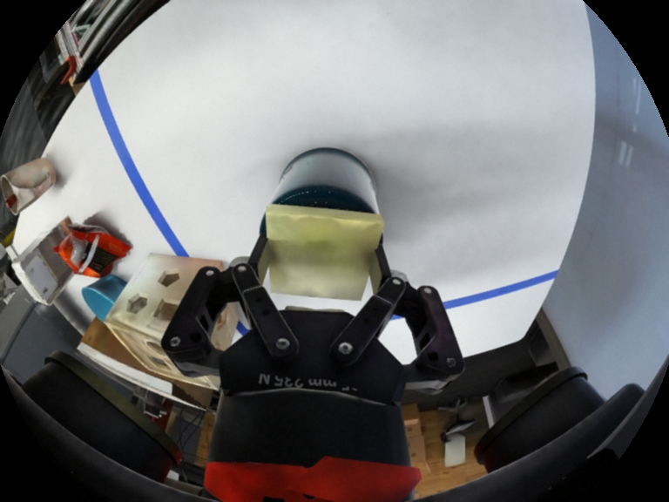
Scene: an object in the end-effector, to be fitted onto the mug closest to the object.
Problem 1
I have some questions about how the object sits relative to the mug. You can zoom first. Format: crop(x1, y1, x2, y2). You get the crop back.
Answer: crop(150, 90, 410, 350)
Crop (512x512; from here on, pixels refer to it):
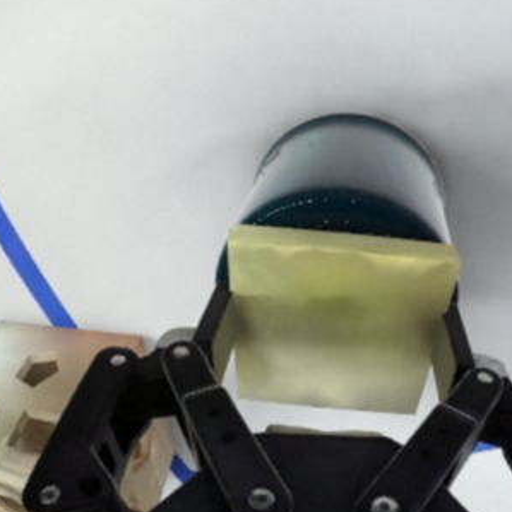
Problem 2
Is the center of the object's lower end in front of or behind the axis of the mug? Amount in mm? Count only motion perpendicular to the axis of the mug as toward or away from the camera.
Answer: 4.4 mm behind
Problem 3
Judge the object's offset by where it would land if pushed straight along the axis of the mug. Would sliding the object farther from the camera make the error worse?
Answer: Yes
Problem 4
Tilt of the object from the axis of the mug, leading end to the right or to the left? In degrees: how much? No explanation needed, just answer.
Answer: 0°
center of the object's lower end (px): [333, 321]
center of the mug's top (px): [334, 308]
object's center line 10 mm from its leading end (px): [331, 338]
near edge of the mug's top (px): [348, 197]
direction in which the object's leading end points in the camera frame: [0.02, -0.62, 0.78]
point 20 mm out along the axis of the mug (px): [330, 343]
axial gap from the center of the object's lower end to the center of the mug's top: 2.5 mm
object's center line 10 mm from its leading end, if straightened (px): [331, 338]
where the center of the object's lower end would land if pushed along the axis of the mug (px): [333, 317]
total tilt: 0°
